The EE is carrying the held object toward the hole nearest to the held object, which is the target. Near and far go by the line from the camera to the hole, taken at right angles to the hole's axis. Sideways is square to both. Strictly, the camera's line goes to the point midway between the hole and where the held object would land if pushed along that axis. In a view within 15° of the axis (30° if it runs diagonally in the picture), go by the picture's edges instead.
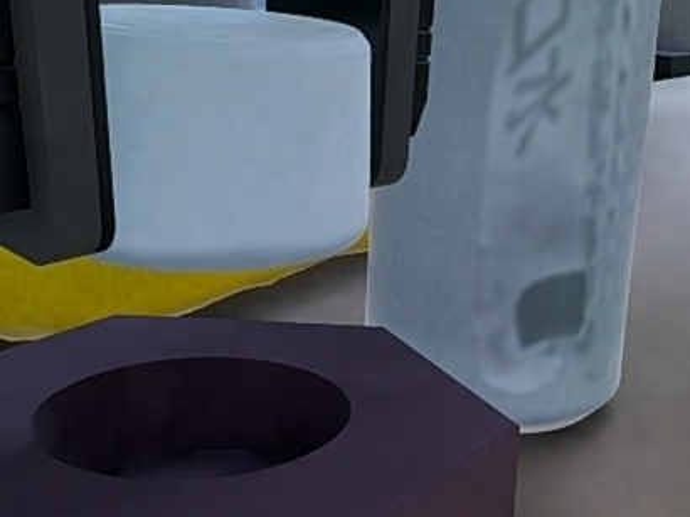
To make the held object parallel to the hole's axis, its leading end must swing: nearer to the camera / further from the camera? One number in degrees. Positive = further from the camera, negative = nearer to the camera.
-1
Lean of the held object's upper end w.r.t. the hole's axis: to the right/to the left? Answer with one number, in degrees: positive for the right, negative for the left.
-1
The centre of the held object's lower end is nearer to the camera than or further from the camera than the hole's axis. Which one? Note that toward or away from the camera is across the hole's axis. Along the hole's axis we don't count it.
Further
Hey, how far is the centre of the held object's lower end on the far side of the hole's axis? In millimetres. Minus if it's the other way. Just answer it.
1.7
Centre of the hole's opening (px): (198, 411)
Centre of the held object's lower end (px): (214, 227)
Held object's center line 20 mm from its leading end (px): (207, 64)
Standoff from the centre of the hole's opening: 24.3 mm
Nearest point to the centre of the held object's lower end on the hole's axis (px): (191, 230)
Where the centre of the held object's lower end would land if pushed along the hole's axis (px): (220, 404)
